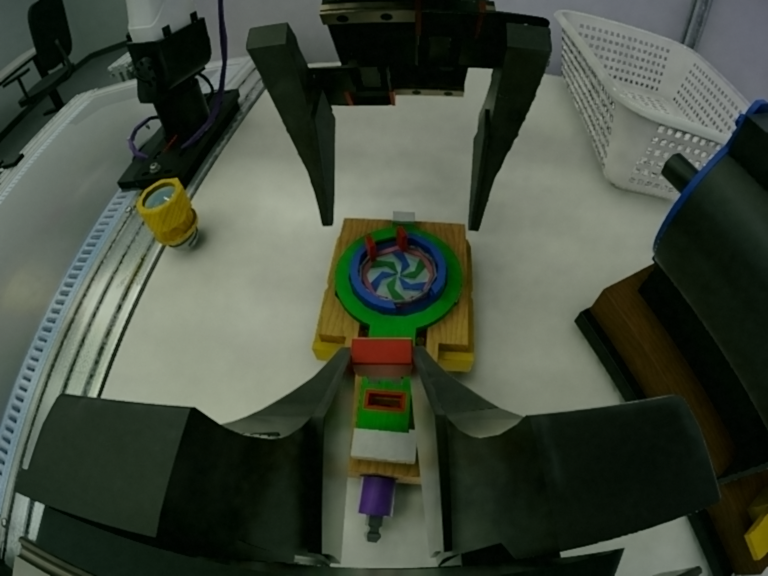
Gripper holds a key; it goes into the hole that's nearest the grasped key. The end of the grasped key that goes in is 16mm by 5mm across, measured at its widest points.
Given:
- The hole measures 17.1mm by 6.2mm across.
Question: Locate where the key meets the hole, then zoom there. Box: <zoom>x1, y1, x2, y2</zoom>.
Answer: <zoom>290, 280, 440, 430</zoom>
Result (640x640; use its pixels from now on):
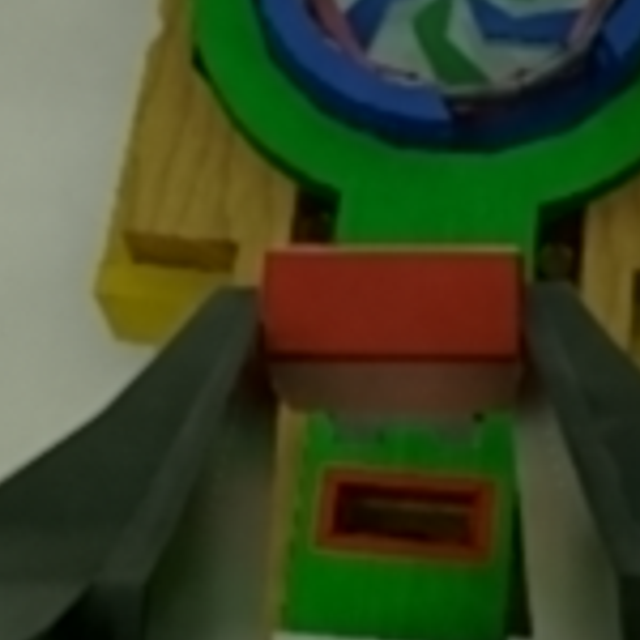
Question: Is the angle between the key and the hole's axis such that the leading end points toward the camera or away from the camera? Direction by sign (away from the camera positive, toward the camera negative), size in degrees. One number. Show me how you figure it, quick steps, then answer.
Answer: If it were straight, the key would be seen about 21° from end-on
It's seen about 12° from end-on
Its top leans 21 - 12 = 9° toward the camera, so its leading end points away from the camera
=> 9
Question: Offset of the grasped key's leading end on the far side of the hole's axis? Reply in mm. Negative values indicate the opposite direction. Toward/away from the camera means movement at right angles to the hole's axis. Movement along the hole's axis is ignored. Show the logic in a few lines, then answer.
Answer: Leading end at [409, 431], hole at [405, 514]
Gap along the axis ≈ 29.2 mm
Pushed straight in, it lands at [417, 511]
Its miss has a component of 1.5 px away from the camera
Scale that way ≈ 7.36 px/mm
Offset = 1.5 / 7.36 = 0.2 mm
=> 0.2
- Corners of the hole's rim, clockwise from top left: [340, 484], [476, 495], [471, 544], [334, 532]
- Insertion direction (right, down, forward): [0.04, 0.57, 0.82]
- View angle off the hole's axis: 18 deg
